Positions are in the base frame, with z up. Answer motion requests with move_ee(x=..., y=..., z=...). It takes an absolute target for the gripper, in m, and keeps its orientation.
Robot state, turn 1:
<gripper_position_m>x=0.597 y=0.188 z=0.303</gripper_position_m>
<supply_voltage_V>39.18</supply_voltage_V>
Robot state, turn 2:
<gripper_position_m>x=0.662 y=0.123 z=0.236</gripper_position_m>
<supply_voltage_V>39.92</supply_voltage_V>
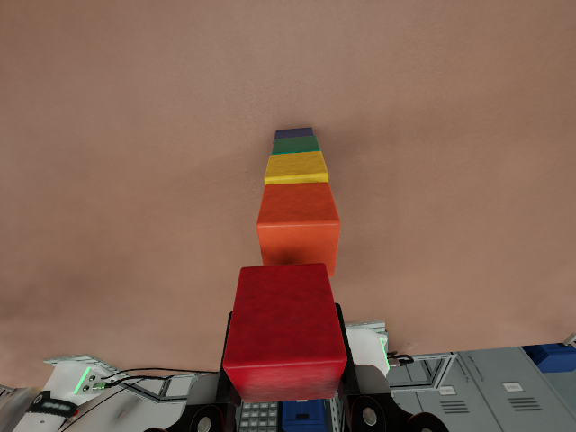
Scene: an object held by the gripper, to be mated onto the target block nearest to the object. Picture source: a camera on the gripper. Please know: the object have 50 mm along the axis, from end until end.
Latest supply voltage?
39.92 V
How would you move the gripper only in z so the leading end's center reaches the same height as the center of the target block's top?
move_ee(x=0.662, y=0.123, z=0.221)
